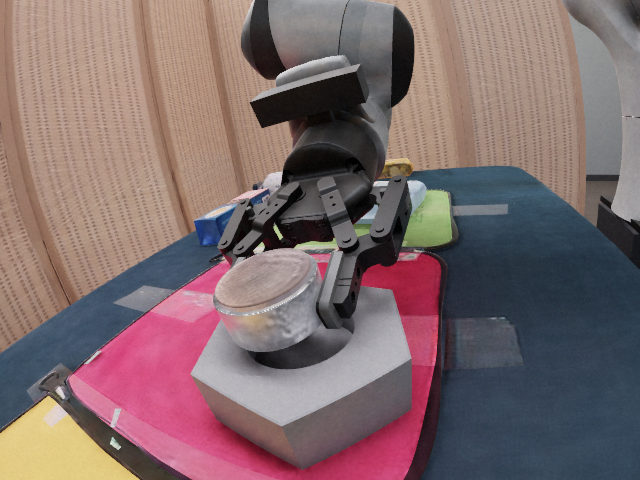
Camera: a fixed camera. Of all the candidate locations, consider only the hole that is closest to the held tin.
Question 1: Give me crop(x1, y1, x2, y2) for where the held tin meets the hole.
crop(170, 200, 450, 480)
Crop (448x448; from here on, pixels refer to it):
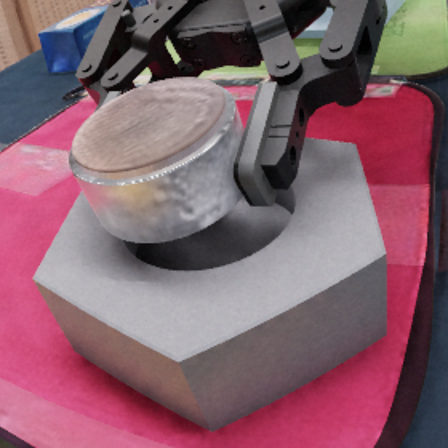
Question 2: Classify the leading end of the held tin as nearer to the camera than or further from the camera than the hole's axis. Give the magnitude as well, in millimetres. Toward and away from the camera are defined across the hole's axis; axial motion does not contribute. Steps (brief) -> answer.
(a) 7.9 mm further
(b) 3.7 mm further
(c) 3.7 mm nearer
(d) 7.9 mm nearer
Leading end at (174, 183), hole at (206, 209)
Gap along the axis ≈ 11.7 mm
Pushed straight in, it lands at (182, 210)
Its miss has a component of 5.8 px further from the camera
Scale that way ≈ 1.57 px/mm
Offset = 5.8 / 1.57 = 3.7 mm
Final answer: b
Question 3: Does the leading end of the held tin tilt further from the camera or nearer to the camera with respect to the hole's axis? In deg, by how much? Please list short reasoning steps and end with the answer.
If it were straight, the held tin would be seen about 59° from end-on
It's seen about 55° from end-on
Its upper end leans 59 - 55 = 4° nearer to the camera, so its leading end points further from the camera
Final answer: further, 4 deg
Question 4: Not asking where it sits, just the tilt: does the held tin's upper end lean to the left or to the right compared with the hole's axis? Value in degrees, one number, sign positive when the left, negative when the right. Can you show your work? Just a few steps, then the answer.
Leading end at (174, 183)
20 mm back along its center line: (154, 138)
If it were straight, that would be at (160, 134)
The difference has a component of 6.6 px to the left
At about 3.01 px/mm, that's 6.6 / 3.01 = 2.2 mm
Its upper end leans asin(2.2 / 20) = 6° that way, so its leading end points to the right
Final answer: 6
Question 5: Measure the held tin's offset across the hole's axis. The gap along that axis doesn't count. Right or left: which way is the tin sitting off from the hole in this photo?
left
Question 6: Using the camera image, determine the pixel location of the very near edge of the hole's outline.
(225, 265)
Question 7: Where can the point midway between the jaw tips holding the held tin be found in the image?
(166, 183)
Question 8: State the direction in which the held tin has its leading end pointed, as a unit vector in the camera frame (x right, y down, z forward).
[0.27, 0.87, 0.41]
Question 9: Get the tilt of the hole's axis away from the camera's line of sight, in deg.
55 deg
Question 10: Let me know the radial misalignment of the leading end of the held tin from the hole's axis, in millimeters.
9.3 mm
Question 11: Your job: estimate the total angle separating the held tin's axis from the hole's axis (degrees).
7 deg
